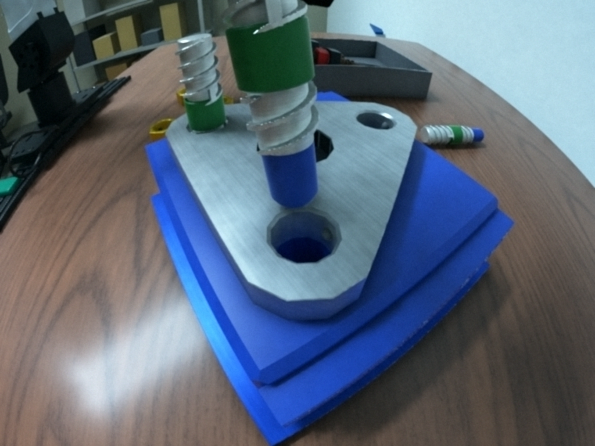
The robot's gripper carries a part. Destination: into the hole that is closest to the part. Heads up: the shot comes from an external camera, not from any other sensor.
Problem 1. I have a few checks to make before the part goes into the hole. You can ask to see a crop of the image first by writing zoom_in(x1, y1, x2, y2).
zoom_in(130, 0, 430, 300)
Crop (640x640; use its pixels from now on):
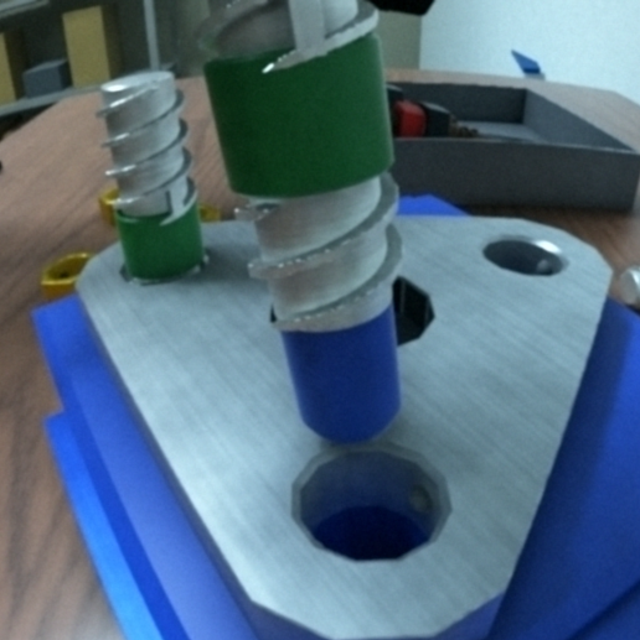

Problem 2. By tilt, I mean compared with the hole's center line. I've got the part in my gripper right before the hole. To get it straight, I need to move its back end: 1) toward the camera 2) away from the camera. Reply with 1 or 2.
1

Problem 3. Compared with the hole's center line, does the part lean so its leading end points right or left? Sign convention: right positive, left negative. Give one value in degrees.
+7.7

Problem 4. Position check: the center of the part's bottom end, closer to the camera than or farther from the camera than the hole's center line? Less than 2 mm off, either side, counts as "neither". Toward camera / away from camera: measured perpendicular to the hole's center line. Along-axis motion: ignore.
farther

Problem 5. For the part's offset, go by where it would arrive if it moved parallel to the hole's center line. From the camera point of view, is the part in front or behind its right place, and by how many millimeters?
Behind, 12 mm
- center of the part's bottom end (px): [352, 417]
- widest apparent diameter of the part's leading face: 92 px
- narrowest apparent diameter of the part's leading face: 56 px
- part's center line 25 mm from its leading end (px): [328, 271]
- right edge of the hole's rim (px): [447, 498]
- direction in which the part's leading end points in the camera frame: [0.12, 0.71, 0.69]
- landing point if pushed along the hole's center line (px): [352, 437]
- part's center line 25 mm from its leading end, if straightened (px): [353, 275]
